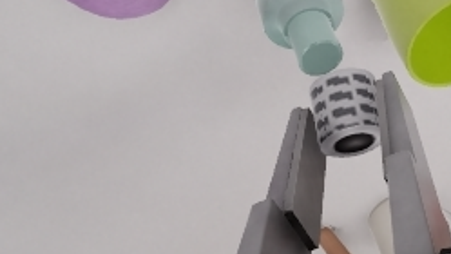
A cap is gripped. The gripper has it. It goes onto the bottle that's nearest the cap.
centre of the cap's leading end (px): (342, 87)
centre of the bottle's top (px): (321, 58)
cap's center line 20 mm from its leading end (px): (352, 134)
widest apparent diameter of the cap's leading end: 69 px
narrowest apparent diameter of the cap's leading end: 36 px
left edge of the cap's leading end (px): (309, 97)
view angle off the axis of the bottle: 45°
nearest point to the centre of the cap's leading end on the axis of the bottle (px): (333, 88)
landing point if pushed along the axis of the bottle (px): (330, 58)
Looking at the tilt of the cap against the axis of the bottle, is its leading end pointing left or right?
right
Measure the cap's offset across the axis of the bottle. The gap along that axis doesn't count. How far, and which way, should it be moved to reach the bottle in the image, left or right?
3.6 mm left
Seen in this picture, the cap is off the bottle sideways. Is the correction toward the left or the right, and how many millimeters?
Toward the left, 3.6 mm
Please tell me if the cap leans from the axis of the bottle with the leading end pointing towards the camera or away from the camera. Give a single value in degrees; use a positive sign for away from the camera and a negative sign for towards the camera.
-9
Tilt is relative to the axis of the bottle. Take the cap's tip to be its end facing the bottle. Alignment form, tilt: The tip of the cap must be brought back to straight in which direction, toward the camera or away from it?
The tip must be brought back 9° away from the camera.
